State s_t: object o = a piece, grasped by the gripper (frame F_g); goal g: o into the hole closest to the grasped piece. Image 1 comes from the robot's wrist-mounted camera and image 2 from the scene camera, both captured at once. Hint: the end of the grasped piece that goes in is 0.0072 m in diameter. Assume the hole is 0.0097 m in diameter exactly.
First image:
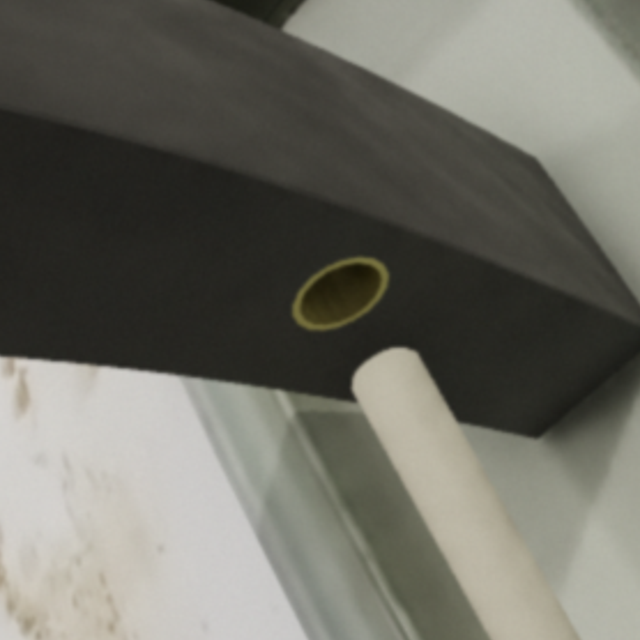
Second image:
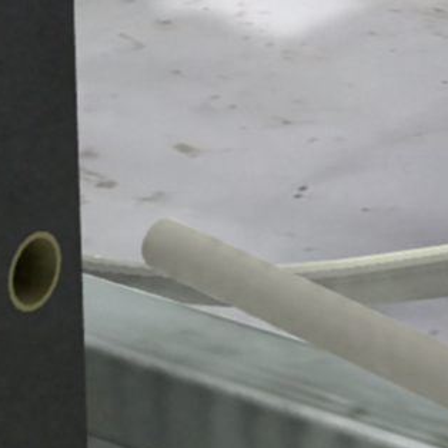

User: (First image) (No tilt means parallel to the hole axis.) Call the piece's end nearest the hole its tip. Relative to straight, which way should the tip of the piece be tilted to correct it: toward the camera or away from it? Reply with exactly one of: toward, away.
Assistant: away

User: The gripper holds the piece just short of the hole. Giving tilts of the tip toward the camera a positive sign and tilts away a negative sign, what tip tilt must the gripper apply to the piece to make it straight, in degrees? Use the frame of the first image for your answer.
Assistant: -7.5°

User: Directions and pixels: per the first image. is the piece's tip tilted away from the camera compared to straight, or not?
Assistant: no

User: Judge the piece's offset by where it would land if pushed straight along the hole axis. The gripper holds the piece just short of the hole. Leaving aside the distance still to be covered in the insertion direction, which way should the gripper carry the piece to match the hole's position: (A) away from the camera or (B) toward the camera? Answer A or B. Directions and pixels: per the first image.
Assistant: A
